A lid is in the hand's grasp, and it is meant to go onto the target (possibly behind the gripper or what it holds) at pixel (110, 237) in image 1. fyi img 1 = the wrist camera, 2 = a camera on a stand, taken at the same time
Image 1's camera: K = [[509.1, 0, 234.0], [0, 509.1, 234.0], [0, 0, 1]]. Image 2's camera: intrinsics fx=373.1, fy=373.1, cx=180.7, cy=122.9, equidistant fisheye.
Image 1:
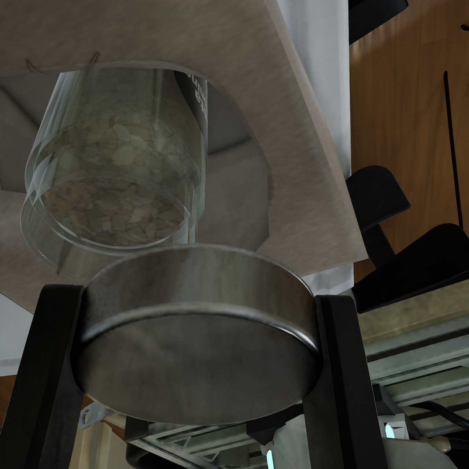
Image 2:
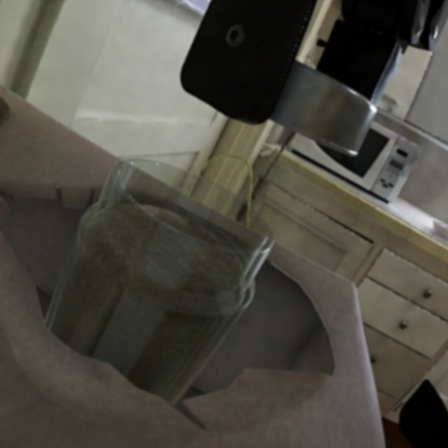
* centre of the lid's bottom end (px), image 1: [199, 316]
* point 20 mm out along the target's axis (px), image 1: [98, 312]
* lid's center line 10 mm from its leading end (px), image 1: [198, 364]
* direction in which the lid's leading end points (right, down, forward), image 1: [-0.02, -0.75, 0.66]
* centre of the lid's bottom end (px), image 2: [277, 116]
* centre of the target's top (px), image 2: [195, 200]
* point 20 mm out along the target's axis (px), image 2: [235, 116]
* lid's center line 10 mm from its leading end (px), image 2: [294, 80]
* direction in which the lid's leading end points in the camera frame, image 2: [-0.40, 0.90, 0.19]
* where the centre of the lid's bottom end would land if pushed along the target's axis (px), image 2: [238, 195]
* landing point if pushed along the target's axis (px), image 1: [200, 229]

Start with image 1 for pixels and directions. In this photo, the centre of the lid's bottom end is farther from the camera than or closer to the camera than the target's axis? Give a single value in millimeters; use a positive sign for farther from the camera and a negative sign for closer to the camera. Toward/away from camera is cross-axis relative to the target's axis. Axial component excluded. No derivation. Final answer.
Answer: -5.3

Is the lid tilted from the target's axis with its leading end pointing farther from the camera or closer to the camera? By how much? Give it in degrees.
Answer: closer, 1°

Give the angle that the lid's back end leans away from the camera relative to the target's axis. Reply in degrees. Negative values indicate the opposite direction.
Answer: 1

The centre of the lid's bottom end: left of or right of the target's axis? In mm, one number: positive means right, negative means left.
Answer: 19.6
